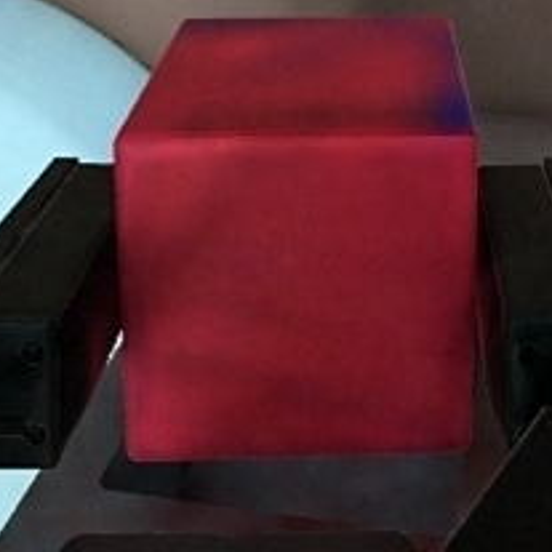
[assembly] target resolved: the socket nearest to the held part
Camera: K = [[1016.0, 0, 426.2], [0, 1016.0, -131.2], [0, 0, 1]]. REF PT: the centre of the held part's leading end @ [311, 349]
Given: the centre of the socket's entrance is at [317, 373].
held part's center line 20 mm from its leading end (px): [310, 238]
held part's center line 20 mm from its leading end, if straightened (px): [306, 244]
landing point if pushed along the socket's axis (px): [312, 373]

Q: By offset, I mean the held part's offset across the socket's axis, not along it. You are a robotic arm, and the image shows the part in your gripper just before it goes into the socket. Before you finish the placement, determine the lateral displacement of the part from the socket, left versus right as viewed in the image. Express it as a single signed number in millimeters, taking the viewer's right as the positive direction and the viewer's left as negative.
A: -1 mm

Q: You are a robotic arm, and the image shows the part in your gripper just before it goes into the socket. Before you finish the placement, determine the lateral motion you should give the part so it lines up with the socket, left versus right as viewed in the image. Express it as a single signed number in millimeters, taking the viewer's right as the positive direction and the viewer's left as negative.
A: +1 mm

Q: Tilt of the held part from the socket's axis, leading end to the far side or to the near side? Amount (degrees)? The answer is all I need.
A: 5° to the near side

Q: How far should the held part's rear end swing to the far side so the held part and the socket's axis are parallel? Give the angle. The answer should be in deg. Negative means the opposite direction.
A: -5
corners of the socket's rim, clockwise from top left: [223, 258], [490, 284], [452, 537], [94, 488]
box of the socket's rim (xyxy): [94, 258, 490, 537]
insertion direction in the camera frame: [0.01, 0.97, 0.25]
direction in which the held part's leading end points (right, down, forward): [-0.01, 0.98, 0.17]

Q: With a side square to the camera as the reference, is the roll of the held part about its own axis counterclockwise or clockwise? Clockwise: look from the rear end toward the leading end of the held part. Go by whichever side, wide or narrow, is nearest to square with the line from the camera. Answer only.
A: clockwise
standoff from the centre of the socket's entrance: 5 mm

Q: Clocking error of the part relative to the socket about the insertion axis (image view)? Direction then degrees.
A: CCW 12 deg
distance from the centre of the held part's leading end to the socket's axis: 1 mm
